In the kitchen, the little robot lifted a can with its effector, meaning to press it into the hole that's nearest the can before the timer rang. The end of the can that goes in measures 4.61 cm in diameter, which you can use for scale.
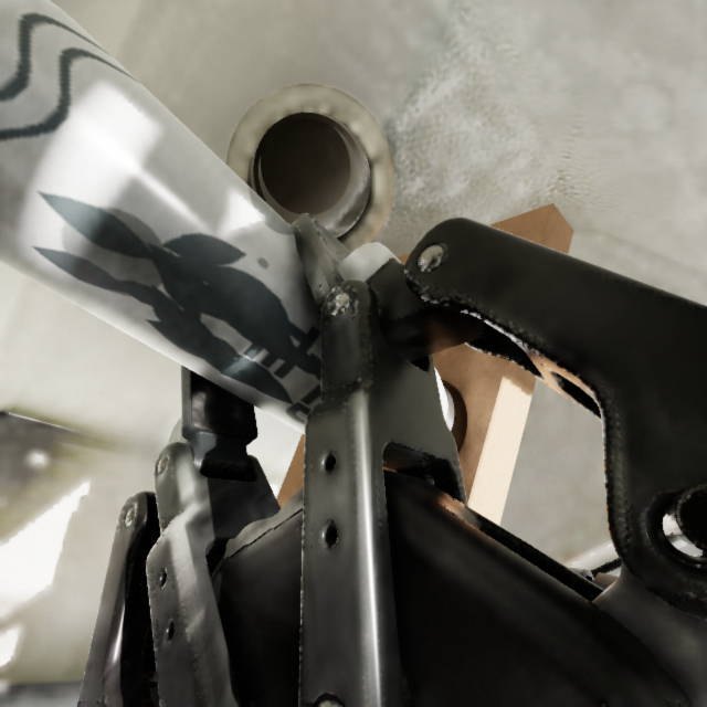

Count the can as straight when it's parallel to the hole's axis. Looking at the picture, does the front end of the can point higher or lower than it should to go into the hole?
lower
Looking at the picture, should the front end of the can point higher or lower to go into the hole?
higher
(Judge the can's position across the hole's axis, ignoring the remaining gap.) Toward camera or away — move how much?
4.4 mm away from the camera.
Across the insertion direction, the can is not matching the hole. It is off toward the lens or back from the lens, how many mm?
Toward the lens, 4.4 mm.
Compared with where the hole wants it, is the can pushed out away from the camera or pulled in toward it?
Pulled in
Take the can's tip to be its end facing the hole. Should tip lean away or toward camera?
toward
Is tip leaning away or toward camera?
away
